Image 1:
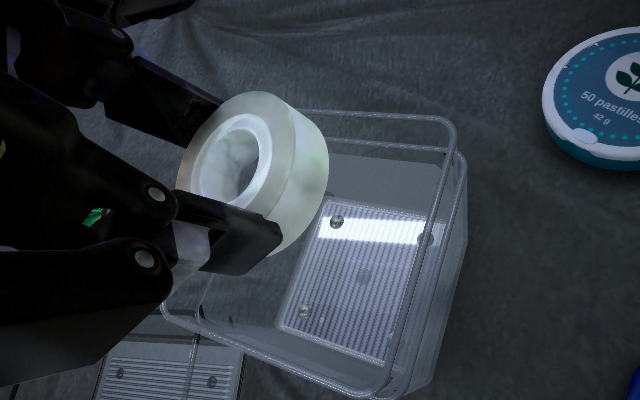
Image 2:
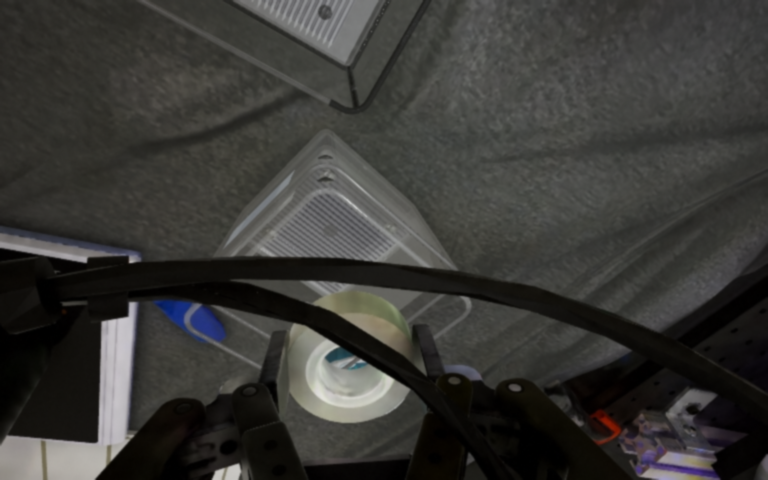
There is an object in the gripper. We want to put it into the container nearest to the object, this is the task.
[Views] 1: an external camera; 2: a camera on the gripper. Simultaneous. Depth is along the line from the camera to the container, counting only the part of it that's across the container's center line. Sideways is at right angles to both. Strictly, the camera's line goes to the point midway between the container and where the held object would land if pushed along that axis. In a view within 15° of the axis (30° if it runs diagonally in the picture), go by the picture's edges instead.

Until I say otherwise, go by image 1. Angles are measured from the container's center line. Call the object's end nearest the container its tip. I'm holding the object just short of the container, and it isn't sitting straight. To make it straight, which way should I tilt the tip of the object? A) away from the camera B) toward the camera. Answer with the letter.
A
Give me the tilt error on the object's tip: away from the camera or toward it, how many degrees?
Toward the camera, 4°
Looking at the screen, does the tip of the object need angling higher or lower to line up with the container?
Lower
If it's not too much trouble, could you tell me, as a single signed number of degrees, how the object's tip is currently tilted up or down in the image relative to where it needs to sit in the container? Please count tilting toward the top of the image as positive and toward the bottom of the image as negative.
+11°
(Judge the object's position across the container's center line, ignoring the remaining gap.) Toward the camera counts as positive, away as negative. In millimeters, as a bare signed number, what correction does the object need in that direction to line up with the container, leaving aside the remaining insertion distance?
7.2
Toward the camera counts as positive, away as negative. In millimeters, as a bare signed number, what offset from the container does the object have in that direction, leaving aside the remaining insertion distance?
-7.2
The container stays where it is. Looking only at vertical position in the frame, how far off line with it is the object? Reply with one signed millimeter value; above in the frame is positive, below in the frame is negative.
+3.4 mm
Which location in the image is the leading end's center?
[267, 183]
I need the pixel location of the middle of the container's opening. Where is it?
[297, 221]
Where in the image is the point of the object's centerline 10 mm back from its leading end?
[247, 174]
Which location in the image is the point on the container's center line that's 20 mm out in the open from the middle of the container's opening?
[270, 199]
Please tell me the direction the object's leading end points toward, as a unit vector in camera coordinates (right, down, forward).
[0.58, 0.29, 0.76]
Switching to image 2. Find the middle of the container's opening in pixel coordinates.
[331, 316]
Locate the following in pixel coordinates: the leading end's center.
[350, 345]
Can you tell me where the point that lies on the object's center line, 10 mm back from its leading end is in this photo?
[351, 358]
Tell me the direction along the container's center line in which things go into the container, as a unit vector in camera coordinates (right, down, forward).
[-0.10, -0.56, 0.82]
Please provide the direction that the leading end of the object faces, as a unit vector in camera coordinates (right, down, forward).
[-0.09, -0.38, 0.92]
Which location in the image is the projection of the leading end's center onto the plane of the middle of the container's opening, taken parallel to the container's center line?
[348, 316]
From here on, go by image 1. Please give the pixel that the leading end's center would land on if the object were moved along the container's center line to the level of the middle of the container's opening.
[291, 205]
